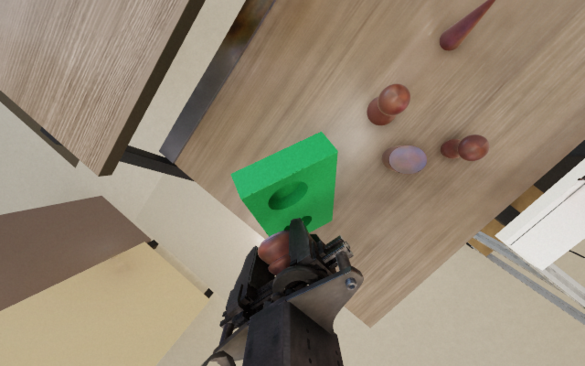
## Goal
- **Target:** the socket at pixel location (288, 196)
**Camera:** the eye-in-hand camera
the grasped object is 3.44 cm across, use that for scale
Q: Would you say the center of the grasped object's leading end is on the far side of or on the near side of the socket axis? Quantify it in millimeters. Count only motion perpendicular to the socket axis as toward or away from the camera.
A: 8.6 mm to the far side
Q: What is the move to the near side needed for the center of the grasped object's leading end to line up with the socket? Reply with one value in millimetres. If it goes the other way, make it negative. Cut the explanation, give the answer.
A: 8.6
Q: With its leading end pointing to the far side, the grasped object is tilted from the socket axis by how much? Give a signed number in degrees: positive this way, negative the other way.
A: -4
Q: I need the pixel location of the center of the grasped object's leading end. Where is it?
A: (275, 238)
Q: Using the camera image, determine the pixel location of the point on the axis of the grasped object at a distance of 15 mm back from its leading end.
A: (283, 256)
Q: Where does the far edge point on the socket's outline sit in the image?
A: (291, 205)
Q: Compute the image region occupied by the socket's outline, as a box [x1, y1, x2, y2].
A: [268, 181, 307, 209]
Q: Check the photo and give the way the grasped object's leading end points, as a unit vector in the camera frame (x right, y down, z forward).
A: [-0.43, -0.78, 0.45]
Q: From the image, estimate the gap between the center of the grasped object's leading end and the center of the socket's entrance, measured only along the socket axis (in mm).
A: 23.9
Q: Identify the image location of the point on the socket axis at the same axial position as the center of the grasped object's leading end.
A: (301, 220)
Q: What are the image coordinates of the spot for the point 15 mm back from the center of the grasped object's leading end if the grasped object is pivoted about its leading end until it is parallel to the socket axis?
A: (283, 255)
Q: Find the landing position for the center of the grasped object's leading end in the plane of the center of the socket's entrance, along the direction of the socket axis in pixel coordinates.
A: (264, 214)
